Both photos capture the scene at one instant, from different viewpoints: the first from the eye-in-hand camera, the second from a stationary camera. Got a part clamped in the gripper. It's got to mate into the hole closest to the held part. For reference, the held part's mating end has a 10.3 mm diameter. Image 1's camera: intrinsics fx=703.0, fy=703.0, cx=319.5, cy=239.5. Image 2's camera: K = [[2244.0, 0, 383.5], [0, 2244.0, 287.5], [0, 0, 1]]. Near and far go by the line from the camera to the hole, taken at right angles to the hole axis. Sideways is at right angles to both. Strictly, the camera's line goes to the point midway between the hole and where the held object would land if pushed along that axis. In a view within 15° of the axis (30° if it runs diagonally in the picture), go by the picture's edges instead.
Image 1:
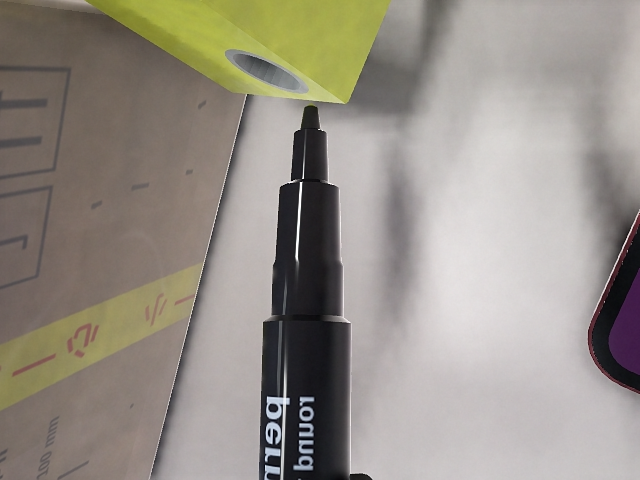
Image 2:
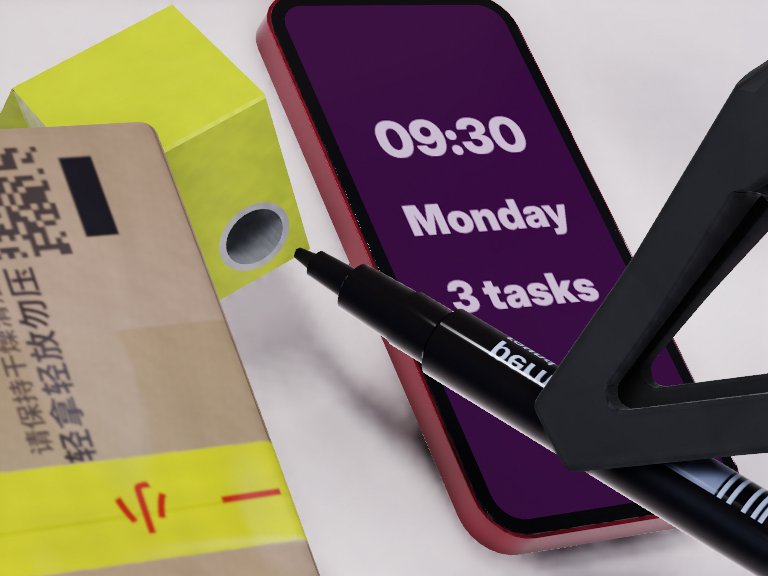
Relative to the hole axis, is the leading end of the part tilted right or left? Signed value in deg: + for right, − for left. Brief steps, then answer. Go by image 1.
Leading end at (311, 102)
50 mm back along its center line: (305, 406)
If it were straight, that would be at (193, 379)
The difference has a component of 108.5 px right
At about 6.19 px/mm, that's 108.5 / 6.19 = 17.5 mm
Its tail end leans asin(17.5 / 50) = 20° that way, so its leading end points left
Answer: -20

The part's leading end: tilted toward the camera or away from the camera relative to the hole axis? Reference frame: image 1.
away

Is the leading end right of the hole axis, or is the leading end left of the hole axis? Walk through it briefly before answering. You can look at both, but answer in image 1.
Leading end at (311, 102), hole at (266, 72)
Gap along the axis ≈ 2.0 mm
Pushed straight in, it lands at (315, 92)
Its miss has a component of 52.6 px right
Scale that way ≈ 5.95 px/mm
Offset = 52.6 / 5.95 = 8.8 mm
Answer: right

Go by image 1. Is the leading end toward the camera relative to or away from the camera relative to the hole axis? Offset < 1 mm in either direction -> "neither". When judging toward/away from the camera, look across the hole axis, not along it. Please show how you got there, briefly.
Image 1: leading end at (311, 102), hole at (266, 72)
Image 2: leading end at (293, 250), hole at (254, 236)
Let g be the gap along the axis, d the offset away from image 1's camera, and s the offset to the right in image 1
s ≈ 8.8 mm
In image 1 it looks 1.5 mm out along the axis: 0.97 g + 0.25 d - 0.01 s = 1.5
In image 2 it looks 3.8 mm across the axis (right is positive): -0.96 d + 0.27 s = 3.8
Solving: g = 2.0 mm, d = -1.5 mm
Answer: toward
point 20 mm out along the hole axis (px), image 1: (220, 180)
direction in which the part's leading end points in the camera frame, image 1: [0.01, -0.99, 0.17]
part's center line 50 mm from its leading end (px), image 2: (500, 374)
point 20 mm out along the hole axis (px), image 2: (305, 291)
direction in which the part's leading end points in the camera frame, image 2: [-0.79, -0.47, 0.40]
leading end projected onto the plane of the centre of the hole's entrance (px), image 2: (288, 245)
